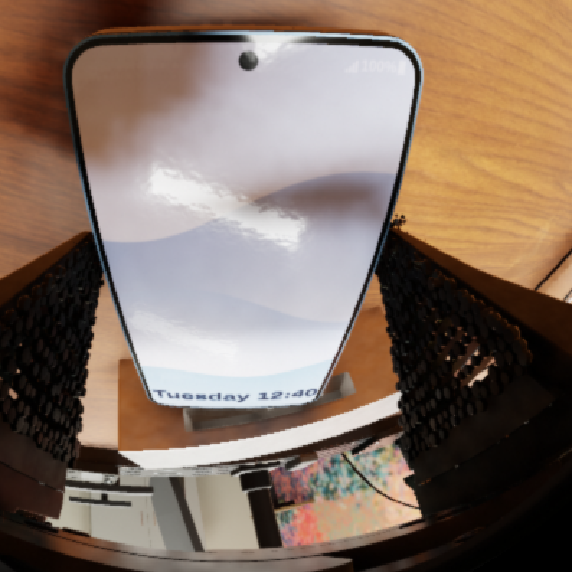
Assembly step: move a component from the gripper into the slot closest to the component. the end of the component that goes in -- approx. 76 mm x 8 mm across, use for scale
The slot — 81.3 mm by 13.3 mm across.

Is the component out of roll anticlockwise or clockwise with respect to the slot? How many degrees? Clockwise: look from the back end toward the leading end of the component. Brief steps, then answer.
Across its leading end, its midline runs from (161, 398) to (305, 398)
Matched to the slot, that would run from (160, 408) to (303, 388)
So it's rolled about 9° clockwise
Final answer: 9 deg clockwise
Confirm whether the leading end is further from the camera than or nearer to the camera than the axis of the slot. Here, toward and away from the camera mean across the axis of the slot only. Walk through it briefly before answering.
Leading end at (233, 401), slot at (270, 405)
Gap along the axis ≈ 4.4 mm
Pushed straight in, it lands at (234, 404)
Its miss has a component of 4.6 px further from the camera
Scale that way ≈ 1.82 px/mm
Offset = 4.6 / 1.82 = 2.5 mm
Final answer: further
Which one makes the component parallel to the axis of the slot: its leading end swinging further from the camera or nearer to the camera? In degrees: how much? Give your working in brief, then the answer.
Leading end at (233, 401)
50 mm back along its center line: (236, 351)
If it were straight, that would be at (223, 356)
The difference has a component of 4.7 px further from the camera
At about 2.32 px/mm, that's 4.7 / 2.32 = 2.0 mm
Its back end leans asin(2.0 / 50) = 2° that way, so its leading end points nearer to the camera
Final answer: 2 deg further
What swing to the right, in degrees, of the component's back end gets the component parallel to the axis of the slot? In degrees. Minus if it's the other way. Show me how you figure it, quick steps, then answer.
Leading end at (233, 401)
50 mm back along its center line: (236, 351)
If it were straight, that would be at (223, 356)
The difference has a component of 14.0 px to the right
At about 2.82 px/mm, that's 14.0 / 2.82 = 5.0 mm
Its back end leans asin(5.0 / 50) = 6° that way, so its leading end points to the left
Final answer: -6
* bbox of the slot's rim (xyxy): [182, 371, 357, 432]
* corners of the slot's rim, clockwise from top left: (182, 407), (347, 371), (357, 392), (185, 432)
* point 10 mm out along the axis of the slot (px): (270, 398)
